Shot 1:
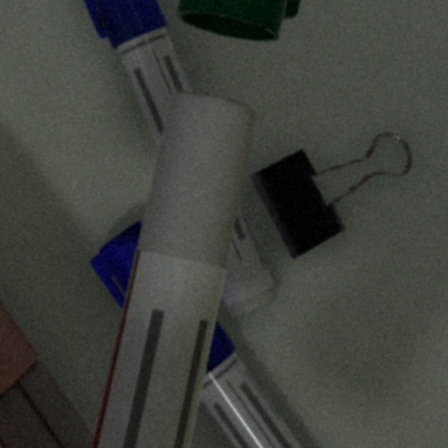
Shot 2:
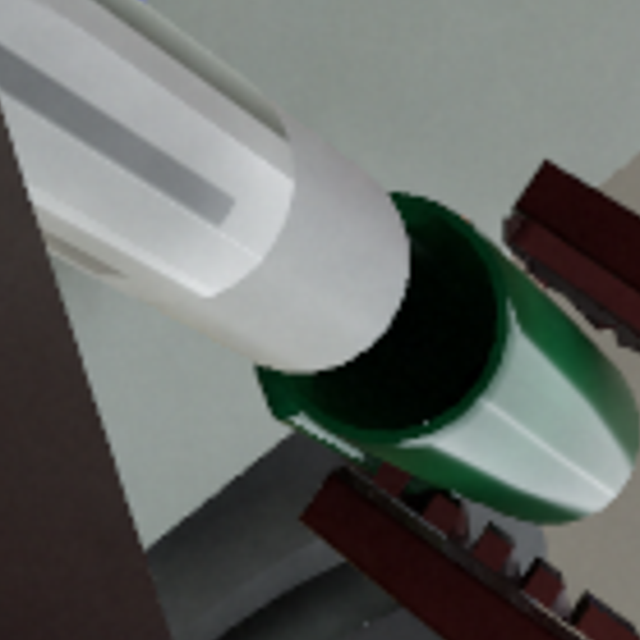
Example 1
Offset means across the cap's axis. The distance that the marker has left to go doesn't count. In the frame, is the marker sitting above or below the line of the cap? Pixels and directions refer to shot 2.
Above
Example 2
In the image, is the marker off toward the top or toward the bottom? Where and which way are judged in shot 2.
Top
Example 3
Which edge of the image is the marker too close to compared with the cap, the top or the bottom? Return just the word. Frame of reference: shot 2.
top
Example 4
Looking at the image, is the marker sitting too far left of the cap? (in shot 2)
Yes
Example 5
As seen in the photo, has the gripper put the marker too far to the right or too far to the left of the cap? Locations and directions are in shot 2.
It has put it too far to the left.
